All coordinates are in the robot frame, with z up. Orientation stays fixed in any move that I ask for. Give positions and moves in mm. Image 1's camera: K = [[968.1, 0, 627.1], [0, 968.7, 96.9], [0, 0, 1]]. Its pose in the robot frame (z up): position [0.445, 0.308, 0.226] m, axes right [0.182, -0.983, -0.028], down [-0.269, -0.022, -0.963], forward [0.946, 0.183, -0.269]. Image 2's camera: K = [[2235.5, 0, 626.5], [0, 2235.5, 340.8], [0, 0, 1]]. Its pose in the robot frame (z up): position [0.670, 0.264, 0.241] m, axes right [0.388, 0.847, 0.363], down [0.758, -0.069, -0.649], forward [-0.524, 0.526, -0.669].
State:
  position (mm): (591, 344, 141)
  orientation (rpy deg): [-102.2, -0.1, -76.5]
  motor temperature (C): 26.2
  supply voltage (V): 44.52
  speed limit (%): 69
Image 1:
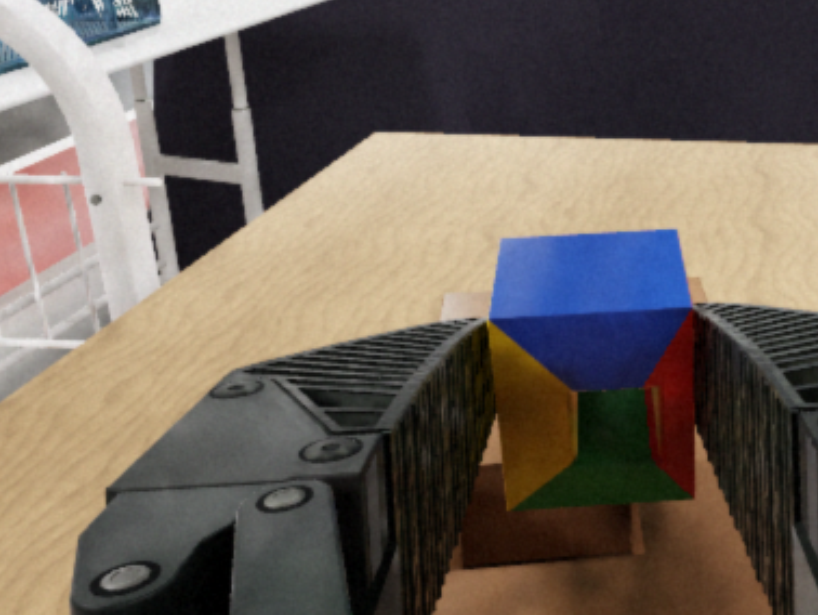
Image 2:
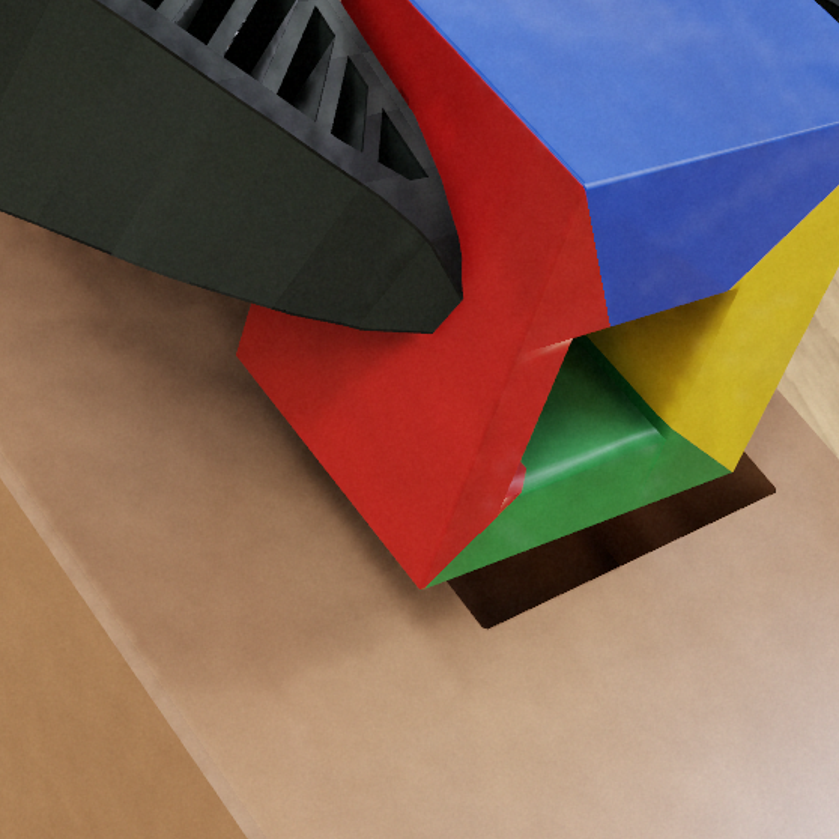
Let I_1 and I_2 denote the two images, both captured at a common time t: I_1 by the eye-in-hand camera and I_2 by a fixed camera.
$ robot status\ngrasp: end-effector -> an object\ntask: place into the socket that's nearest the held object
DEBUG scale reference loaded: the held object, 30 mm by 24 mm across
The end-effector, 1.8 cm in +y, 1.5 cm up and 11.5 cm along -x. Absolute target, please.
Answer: (476, 362, 156)
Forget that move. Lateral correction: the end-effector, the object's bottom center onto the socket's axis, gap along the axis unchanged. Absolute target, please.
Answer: (587, 353, 141)
